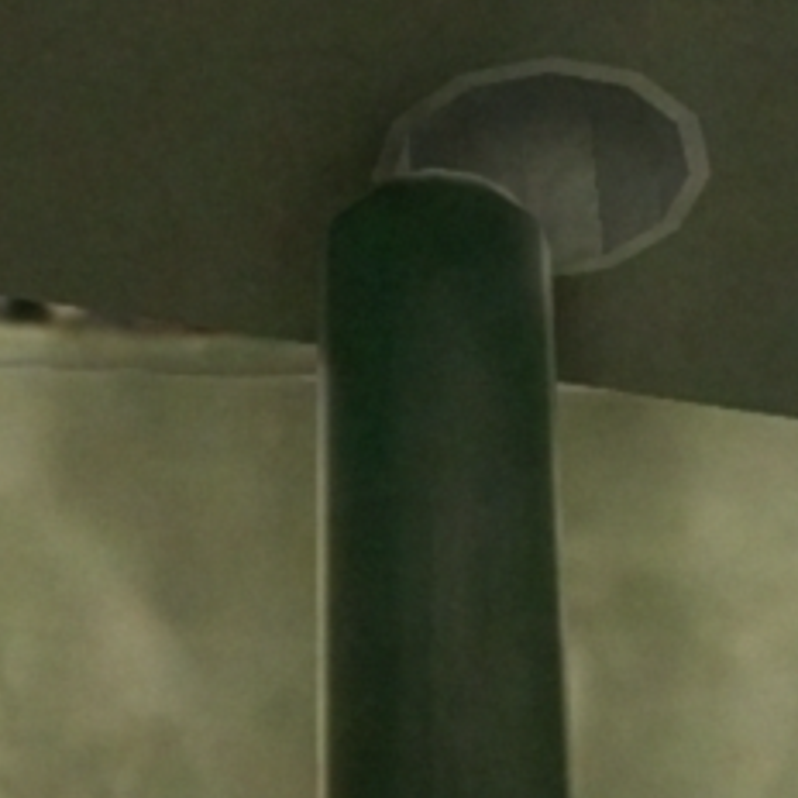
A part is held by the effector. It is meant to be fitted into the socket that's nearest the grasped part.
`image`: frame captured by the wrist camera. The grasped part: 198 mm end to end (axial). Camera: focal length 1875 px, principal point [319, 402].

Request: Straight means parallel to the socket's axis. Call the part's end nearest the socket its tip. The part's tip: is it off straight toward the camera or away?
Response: Toward, by 8°.
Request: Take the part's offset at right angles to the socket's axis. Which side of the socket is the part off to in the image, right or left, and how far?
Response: Left, 6.5 mm
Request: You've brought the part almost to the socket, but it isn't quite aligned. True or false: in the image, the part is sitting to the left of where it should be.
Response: True
